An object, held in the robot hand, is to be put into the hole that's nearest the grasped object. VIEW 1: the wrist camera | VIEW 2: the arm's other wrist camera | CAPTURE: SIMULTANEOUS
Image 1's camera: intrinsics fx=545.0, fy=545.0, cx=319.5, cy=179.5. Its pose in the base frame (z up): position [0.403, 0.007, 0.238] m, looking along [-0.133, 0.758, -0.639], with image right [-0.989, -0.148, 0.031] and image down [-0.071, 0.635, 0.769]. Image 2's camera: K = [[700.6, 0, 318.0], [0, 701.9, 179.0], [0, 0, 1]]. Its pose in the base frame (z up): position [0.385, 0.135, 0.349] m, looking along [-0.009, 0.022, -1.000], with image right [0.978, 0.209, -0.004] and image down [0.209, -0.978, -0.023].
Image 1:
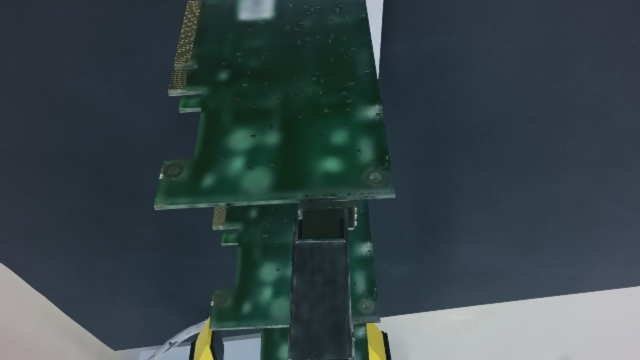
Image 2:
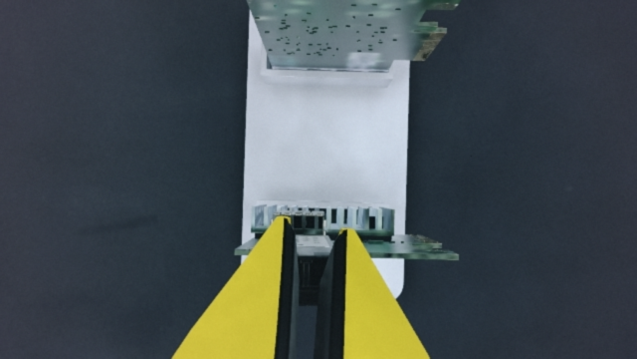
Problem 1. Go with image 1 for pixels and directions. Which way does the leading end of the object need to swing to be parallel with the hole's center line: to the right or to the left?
Left

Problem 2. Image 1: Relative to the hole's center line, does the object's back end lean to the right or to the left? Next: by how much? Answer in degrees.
2° left

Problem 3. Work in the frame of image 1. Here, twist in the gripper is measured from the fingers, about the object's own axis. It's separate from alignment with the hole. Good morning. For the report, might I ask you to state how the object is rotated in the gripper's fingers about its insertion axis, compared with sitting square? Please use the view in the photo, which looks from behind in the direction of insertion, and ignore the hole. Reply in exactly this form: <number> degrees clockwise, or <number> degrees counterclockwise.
5 degrees counterclockwise

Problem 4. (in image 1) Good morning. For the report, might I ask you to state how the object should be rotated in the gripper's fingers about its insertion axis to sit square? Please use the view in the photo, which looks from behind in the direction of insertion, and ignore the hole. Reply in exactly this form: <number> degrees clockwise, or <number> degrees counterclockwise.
5 degrees clockwise

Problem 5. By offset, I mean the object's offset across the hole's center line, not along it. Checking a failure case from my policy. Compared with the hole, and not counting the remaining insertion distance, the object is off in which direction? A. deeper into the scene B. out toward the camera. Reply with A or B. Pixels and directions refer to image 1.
B

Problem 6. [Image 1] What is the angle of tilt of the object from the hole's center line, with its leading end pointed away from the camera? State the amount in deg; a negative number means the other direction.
1
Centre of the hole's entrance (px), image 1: (328, 218)
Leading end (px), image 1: (321, 216)
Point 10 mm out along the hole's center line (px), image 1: (329, 250)
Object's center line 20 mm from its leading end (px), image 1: (321, 285)
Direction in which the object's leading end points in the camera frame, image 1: [0.00, -0.76, 0.65]
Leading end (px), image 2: (303, 250)
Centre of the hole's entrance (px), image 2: (297, 233)
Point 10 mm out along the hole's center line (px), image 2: (296, 235)
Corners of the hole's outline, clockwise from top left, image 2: (273, 214), (323, 216), (322, 251), (272, 250)
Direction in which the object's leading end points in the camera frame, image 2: [-0.03, 0.01, 1.00]
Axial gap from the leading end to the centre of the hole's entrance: 2 mm
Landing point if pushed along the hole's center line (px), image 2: (303, 249)
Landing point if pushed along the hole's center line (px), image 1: (321, 208)
